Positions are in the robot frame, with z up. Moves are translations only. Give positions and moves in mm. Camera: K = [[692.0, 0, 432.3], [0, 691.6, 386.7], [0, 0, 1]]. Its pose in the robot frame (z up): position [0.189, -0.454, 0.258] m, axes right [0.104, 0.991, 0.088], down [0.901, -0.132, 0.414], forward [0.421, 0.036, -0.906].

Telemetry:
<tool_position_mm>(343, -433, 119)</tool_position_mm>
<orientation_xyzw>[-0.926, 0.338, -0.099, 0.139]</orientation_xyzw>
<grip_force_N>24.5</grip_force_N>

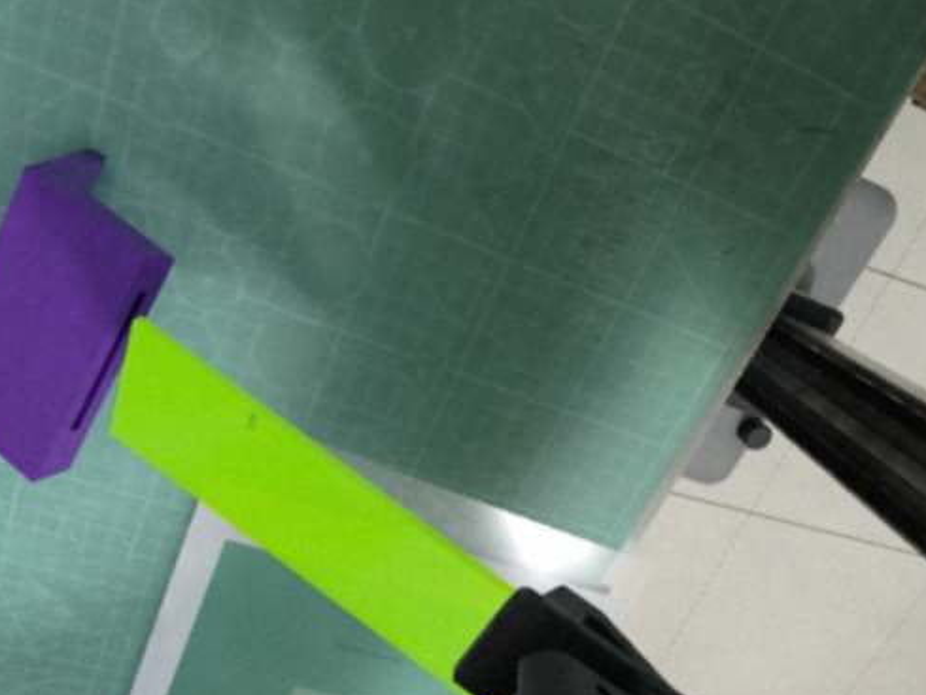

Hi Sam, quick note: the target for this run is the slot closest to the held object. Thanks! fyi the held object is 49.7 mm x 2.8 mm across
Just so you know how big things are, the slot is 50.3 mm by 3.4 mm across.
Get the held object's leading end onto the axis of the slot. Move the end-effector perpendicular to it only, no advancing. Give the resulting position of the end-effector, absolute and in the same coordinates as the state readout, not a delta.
(343, -433, 119)

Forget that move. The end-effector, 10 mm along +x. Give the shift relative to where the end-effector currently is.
(10, 0, 0)
